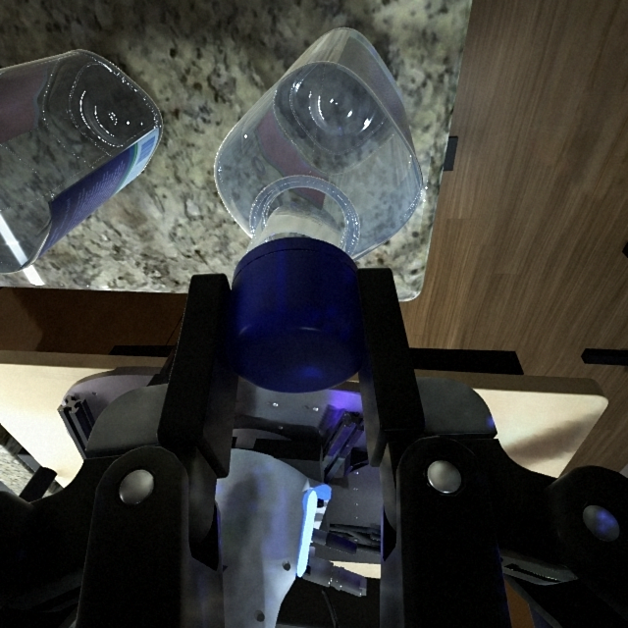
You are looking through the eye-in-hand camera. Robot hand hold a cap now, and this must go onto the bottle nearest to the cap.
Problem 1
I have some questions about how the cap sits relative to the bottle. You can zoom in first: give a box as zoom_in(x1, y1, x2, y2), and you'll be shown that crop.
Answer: zoom_in(190, 150, 400, 360)
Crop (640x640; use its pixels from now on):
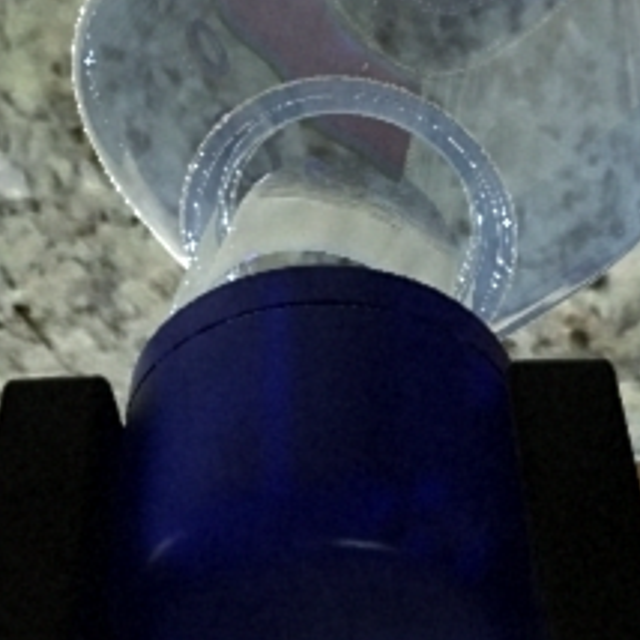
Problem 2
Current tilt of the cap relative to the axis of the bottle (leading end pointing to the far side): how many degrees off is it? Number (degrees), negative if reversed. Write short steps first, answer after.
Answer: Leading end at [325, 413]
20 mm back along its center line: [327, 627]
If it were straight, that would be at [280, 593]
The difference has a component of 26.7 px to the far side
At about 10.16 px/mm, that's 26.7 / 10.16 = 2.6 mm
Its back end leans asin(2.6 / 20) = 7° that way, so its leading end points to the near side
Answer: -7
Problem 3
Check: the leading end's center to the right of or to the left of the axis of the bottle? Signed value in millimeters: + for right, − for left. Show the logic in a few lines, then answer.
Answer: Leading end at [325, 413], bottle at [312, 366]
Gap along the axis ≈ 6.2 mm
Pushed straight on, it lands at [336, 369]
Its miss has a component of 23.7 px right
Scale that way ≈ 12.09 px/mm
Offset = 23.7 / 12.09 = 2.0 mm
Answer: +2.0
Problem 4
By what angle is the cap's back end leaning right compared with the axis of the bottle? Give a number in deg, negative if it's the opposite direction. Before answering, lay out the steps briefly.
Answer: Leading end at [325, 413]
20 mm back along its center line: [327, 627]
If it were straight, that would be at [280, 593]
The difference has a component of 54.7 px right
At about 14.88 px/mm, that's 54.7 / 14.88 = 3.7 mm
Its back end leans asin(3.7 / 20) = 11° that way, so its leading end points left
Answer: +11
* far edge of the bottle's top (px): [284, 478]
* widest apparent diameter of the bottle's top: 305 px
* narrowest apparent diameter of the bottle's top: 247 px
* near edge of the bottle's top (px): [346, 234]
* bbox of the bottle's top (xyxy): [164, 228, 464, 484]
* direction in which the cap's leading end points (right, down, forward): [-0.03, -0.77, 0.63]
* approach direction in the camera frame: [0.12, -0.65, 0.75]
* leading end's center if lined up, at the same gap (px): [300, 410]
